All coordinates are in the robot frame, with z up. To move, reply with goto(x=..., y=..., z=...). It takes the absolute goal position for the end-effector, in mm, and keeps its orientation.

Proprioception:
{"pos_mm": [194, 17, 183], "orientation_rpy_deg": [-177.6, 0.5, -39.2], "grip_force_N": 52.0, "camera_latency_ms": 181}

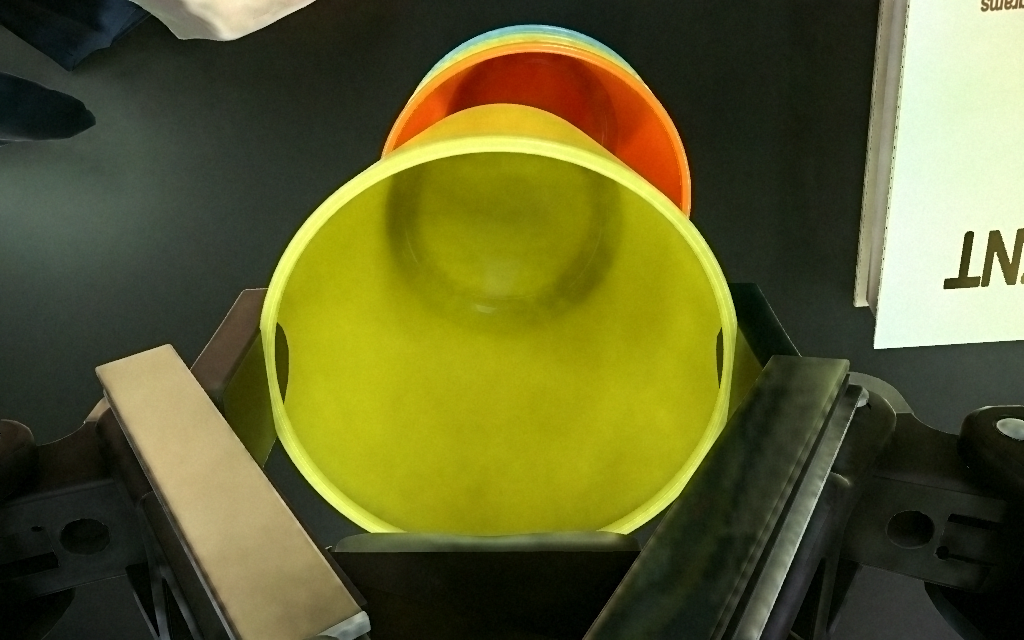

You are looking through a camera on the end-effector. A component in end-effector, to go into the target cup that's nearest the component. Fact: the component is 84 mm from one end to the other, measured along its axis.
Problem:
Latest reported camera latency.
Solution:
181 ms
